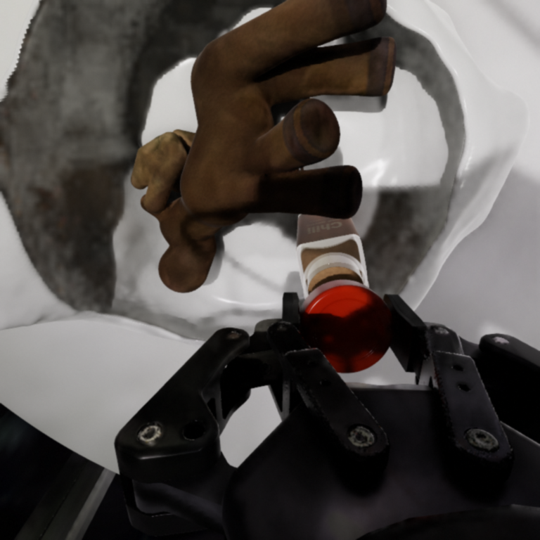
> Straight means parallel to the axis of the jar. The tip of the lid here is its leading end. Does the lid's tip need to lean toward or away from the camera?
It needs to lean toward the camera.
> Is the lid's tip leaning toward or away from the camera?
It's leaning away from the camera.
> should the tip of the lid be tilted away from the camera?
no
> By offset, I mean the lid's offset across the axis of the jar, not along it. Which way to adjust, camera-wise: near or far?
Near.
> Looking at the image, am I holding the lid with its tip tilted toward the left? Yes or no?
Yes
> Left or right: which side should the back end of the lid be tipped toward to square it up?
Left
